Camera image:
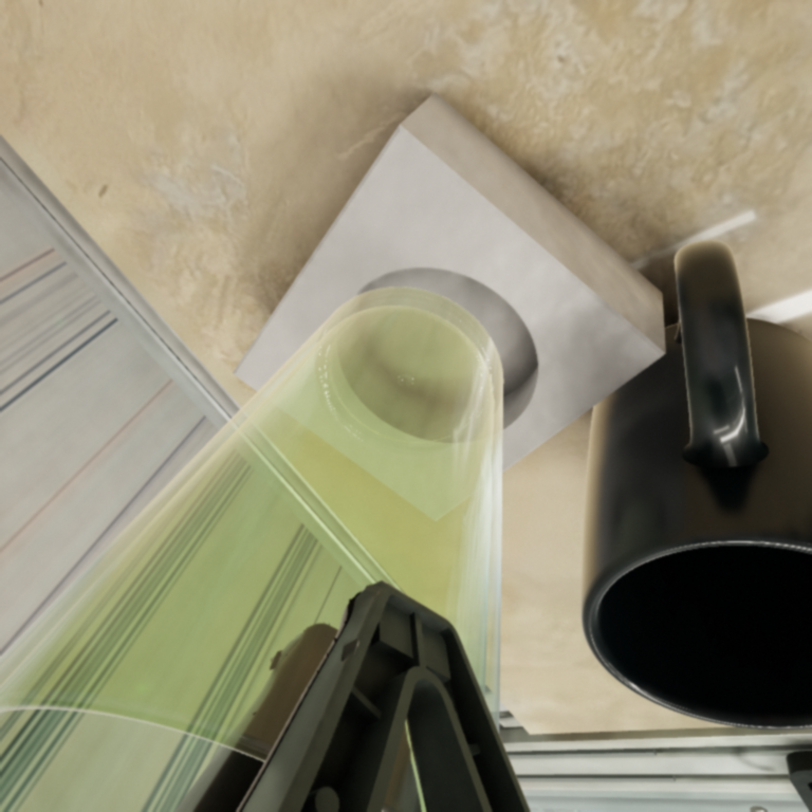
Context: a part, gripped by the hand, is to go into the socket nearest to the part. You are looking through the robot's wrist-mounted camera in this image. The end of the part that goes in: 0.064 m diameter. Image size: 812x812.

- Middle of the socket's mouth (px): (433, 363)
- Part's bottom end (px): (407, 374)
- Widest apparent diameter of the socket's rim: 207 px
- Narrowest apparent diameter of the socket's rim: 168 px
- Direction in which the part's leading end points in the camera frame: [0.21, -0.54, 0.82]
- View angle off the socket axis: 36 degrees
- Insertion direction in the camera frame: [0.28, -0.59, 0.76]
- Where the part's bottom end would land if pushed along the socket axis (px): (413, 362)
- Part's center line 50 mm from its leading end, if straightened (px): (354, 481)
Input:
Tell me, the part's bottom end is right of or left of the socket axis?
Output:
Left
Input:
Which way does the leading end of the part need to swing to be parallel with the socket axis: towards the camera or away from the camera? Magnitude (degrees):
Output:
Towards, 6 degrees
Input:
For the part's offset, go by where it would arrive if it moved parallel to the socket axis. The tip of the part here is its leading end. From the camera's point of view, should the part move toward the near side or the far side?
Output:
Toward the near side.
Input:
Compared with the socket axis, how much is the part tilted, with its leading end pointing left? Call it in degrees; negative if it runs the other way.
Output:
2
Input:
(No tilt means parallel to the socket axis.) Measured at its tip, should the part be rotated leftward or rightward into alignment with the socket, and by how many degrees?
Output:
Rightward, 2°
